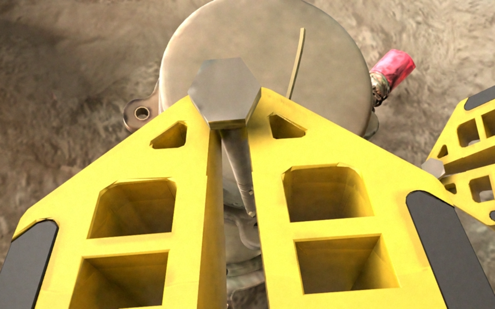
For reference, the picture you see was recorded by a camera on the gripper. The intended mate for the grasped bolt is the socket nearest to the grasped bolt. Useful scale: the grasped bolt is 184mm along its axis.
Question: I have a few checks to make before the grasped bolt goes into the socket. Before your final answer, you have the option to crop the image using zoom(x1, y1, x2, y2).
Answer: zoom(220, 160, 320, 260)
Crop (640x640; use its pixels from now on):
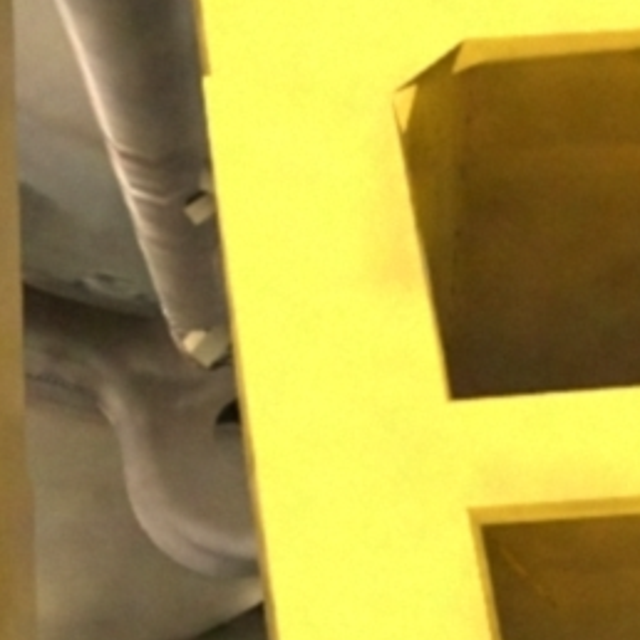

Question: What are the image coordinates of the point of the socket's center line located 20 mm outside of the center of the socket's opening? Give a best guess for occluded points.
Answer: (293, 379)

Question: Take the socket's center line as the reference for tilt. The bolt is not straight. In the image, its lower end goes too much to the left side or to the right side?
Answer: right

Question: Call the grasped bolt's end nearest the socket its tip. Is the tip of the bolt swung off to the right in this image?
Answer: Yes.

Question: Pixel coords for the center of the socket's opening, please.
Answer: (250, 433)

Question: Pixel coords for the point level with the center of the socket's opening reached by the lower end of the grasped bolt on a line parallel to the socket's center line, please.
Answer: (166, 404)

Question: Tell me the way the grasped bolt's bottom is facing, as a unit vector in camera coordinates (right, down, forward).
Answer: [0.03, 0.20, 0.98]

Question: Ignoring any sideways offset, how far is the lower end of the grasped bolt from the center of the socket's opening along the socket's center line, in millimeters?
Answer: Can't tell exactly from nearly end-on: roughly 19 to 49 mm. A side view would help.

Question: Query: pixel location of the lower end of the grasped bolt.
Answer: (211, 334)

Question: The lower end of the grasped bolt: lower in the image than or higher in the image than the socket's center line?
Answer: higher

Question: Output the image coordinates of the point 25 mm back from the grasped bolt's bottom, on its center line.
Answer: (202, 297)

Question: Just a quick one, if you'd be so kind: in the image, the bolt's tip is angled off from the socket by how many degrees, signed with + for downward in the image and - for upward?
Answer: -7°
